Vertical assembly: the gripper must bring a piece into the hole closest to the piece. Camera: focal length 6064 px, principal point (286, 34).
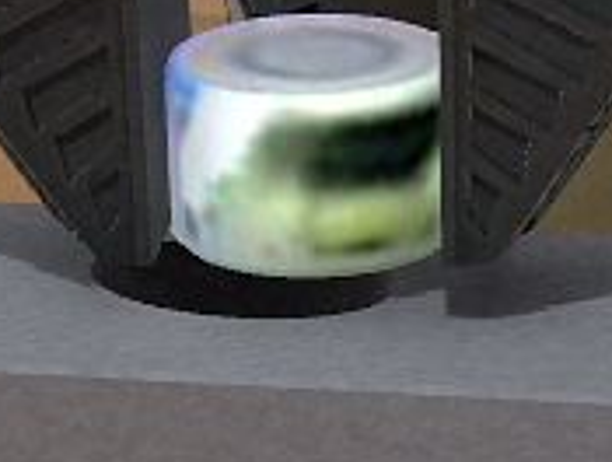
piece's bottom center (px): (316, 234)
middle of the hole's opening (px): (242, 277)
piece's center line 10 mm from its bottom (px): (313, 113)
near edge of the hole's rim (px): (239, 318)
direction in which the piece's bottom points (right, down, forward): [0.02, 0.96, 0.29]
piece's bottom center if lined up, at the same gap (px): (244, 241)
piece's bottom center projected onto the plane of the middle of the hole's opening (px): (314, 270)
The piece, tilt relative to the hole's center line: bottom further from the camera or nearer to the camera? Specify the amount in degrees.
4.1° further
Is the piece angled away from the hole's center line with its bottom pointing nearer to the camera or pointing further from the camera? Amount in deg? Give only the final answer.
4.1° further
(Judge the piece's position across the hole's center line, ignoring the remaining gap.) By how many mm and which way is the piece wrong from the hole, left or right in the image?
5.6 mm right
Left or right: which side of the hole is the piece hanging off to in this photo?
right
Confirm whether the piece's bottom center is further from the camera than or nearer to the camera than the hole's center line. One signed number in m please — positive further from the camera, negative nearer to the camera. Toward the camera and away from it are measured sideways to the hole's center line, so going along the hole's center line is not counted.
0.0036
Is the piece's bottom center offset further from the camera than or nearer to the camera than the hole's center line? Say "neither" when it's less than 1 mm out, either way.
further
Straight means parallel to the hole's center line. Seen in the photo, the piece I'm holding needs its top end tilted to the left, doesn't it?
No
